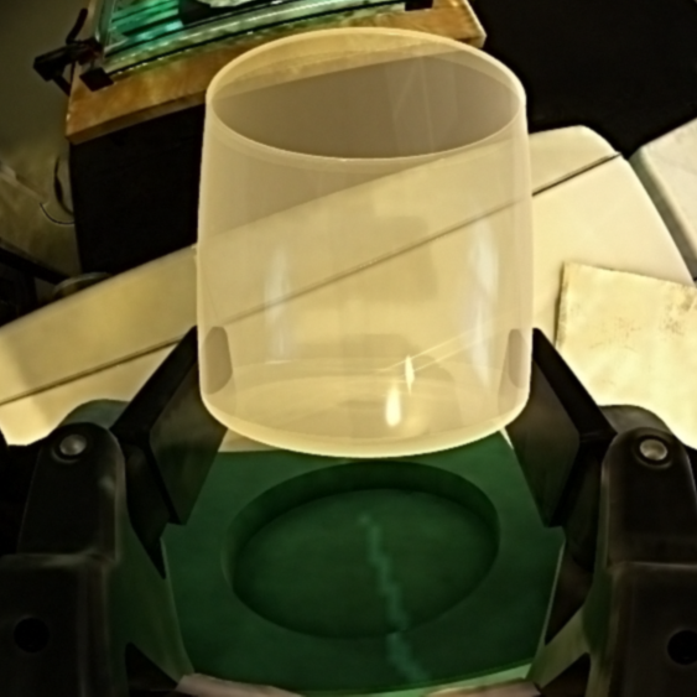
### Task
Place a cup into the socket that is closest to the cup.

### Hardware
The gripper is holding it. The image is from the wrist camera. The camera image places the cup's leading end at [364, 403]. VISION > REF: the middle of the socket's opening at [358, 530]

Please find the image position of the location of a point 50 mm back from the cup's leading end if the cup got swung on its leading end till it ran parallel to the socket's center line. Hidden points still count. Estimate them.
[330, 142]
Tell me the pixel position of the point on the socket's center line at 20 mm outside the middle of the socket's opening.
[346, 467]
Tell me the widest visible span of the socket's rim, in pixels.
281 px
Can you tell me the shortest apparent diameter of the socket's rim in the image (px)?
174 px
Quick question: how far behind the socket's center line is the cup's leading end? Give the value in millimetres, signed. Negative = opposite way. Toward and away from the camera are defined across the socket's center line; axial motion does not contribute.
-7
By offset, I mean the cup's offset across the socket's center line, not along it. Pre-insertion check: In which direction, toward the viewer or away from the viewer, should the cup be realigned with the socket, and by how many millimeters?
Away from the viewer, 7 mm
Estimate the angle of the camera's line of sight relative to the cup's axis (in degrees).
74°
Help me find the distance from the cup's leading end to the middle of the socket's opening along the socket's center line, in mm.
39 mm
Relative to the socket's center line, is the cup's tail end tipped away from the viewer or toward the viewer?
Away
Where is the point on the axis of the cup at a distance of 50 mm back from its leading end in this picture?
[365, 150]
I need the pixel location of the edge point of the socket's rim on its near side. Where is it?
[373, 636]
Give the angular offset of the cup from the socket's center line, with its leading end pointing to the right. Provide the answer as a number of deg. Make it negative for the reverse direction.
-8
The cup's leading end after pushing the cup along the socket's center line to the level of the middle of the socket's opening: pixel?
[385, 546]
